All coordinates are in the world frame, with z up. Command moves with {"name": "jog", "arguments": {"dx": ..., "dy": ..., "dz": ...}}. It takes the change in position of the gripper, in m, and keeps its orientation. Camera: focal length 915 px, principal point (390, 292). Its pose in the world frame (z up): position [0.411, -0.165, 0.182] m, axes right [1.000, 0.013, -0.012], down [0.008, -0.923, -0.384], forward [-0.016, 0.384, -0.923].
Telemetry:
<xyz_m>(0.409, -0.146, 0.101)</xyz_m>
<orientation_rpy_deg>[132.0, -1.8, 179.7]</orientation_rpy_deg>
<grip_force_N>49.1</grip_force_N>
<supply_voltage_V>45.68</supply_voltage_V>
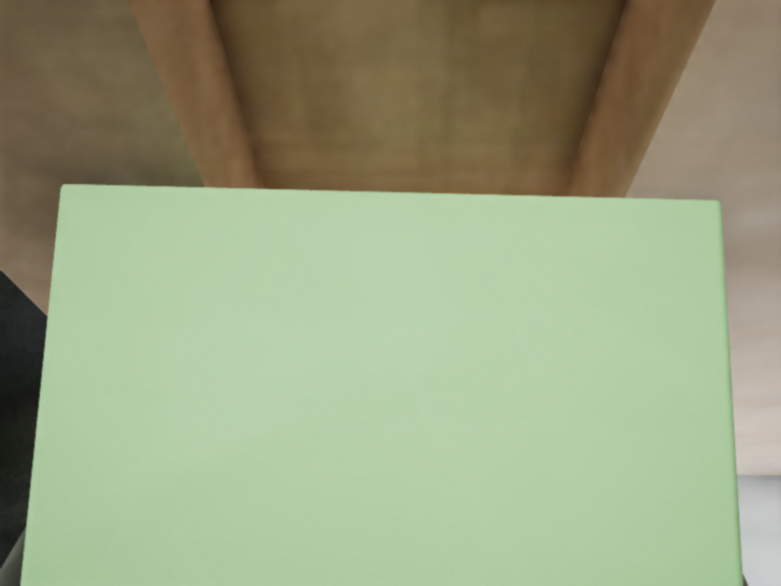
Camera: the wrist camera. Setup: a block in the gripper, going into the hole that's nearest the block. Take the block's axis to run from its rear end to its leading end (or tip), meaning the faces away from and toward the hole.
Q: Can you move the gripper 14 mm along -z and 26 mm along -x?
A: {"name": "jog", "arguments": {"dx": -0.026, "dy": 0.000, "dz": -0.014}}

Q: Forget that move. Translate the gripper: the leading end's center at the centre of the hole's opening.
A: {"name": "jog", "arguments": {"dx": 0.002, "dy": 0.008, "dz": 0.002}}
